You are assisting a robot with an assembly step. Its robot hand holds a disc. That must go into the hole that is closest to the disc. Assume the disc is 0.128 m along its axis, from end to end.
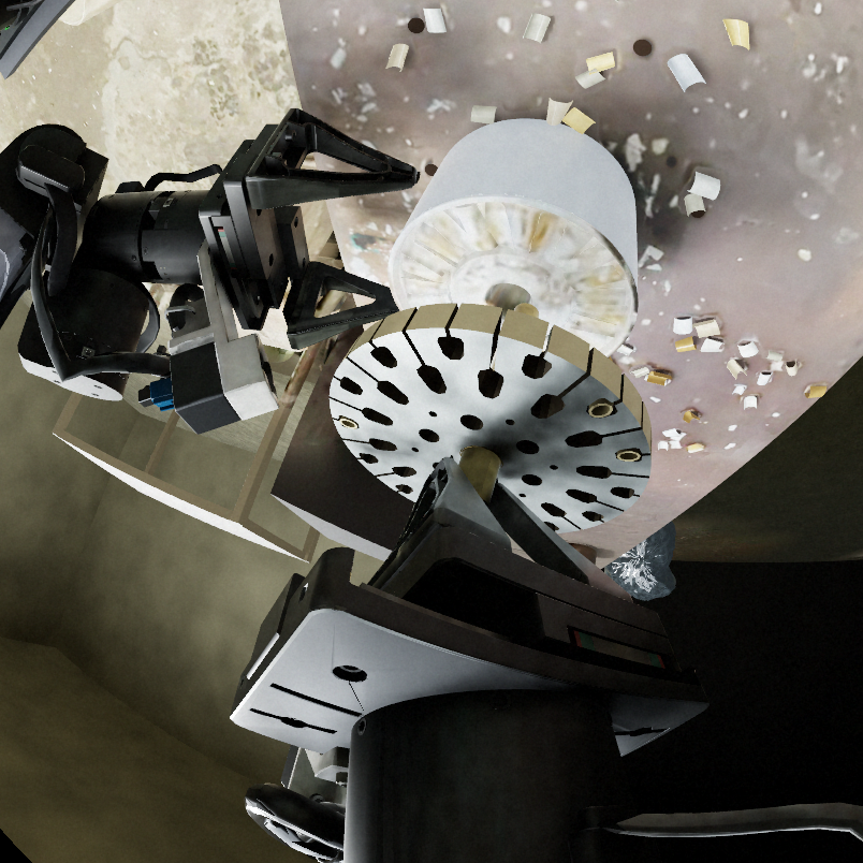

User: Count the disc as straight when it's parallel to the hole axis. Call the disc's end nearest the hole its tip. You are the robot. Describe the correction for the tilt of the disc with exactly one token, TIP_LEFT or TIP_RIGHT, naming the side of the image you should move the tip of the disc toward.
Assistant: TIP_LEFT
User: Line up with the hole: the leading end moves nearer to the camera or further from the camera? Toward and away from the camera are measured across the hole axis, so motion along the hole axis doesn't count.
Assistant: Further
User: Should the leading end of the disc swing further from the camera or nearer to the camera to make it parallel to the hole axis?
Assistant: Nearer
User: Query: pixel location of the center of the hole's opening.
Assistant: (509, 301)
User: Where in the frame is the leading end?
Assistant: (526, 313)
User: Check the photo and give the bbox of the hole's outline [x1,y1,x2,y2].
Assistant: [485, 283, 533, 317]
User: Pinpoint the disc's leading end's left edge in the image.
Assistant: (514, 309)
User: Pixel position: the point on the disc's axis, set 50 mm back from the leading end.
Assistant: (505, 383)
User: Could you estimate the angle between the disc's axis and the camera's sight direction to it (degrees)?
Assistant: 38.9 degrees
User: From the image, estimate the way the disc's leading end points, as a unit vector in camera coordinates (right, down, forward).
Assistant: [0.24, -0.73, 0.64]
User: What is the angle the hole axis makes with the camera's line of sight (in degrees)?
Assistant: 47.6 degrees
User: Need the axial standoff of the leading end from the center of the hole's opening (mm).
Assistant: 6.9 mm
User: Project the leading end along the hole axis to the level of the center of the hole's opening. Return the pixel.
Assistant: (528, 303)
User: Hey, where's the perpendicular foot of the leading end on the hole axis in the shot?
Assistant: (507, 310)
